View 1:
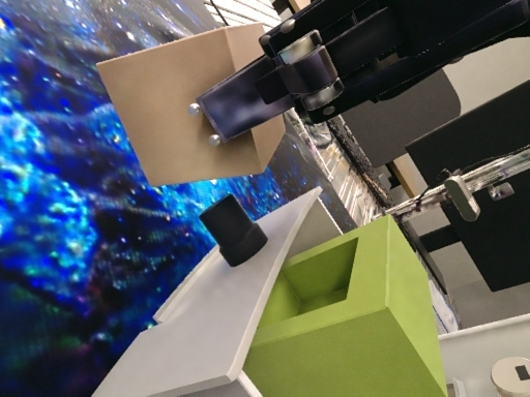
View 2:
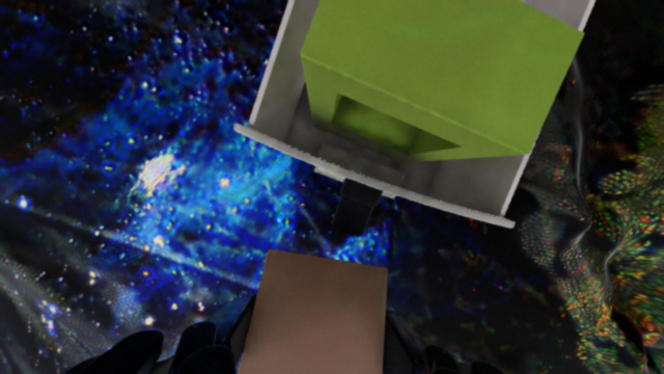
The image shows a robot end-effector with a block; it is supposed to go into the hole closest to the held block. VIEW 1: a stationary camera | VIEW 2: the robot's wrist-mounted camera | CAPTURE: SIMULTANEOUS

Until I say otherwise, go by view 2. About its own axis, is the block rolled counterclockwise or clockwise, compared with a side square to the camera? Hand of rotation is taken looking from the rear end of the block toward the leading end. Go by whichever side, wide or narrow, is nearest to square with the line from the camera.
clockwise
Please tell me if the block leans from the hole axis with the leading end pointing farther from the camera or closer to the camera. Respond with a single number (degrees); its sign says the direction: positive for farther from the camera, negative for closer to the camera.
23.3
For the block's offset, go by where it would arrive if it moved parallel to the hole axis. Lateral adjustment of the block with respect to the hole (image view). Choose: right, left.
Right
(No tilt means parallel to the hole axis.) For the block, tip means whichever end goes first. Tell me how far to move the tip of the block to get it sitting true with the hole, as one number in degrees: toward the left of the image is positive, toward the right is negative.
-14.3°
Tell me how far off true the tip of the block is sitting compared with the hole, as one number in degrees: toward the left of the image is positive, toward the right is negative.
14.3°
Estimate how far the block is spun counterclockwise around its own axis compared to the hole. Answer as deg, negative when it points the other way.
2.9
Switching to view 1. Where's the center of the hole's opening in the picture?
(304, 282)
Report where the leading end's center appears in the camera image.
(224, 157)
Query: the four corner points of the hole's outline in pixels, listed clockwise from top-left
(278, 271), (359, 236), (346, 299), (242, 333)
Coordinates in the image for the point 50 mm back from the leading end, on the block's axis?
(193, 60)
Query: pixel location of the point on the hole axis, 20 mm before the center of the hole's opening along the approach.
(285, 253)
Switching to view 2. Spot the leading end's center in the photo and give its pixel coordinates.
(324, 259)
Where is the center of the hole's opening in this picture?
(381, 132)
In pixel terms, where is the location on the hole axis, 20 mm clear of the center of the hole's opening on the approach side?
(368, 164)
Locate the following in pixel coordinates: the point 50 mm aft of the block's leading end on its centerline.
(309, 358)
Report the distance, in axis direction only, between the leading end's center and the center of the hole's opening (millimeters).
83.0 mm
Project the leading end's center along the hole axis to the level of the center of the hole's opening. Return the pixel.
(377, 129)
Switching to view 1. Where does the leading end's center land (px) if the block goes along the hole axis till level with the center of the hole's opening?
(306, 278)
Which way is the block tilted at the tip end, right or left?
Left
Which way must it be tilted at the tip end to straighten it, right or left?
right
